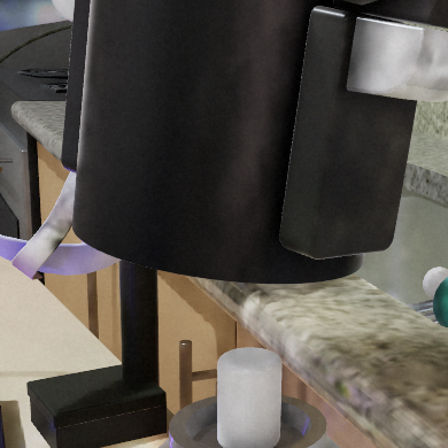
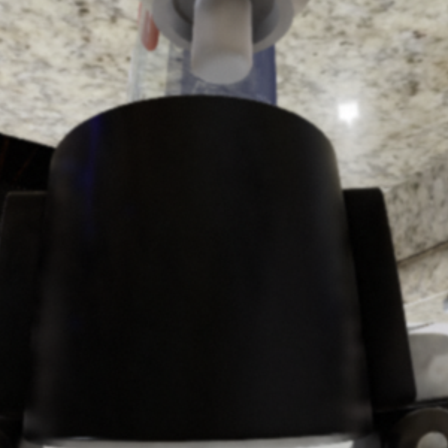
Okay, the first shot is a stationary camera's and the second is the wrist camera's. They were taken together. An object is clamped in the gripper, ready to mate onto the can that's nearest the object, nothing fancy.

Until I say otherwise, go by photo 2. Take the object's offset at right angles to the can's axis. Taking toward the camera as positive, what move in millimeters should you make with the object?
3.0 mm

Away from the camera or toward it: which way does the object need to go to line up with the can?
toward

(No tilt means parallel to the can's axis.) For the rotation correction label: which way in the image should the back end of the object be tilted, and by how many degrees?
Left, 4°

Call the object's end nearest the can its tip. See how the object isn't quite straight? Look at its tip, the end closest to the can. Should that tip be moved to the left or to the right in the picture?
Right

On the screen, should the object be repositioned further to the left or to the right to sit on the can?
It should be repositioned further to the right.

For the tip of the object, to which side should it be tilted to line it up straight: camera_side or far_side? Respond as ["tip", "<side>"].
["tip", "camera_side"]

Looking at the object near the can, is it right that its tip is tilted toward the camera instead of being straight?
No
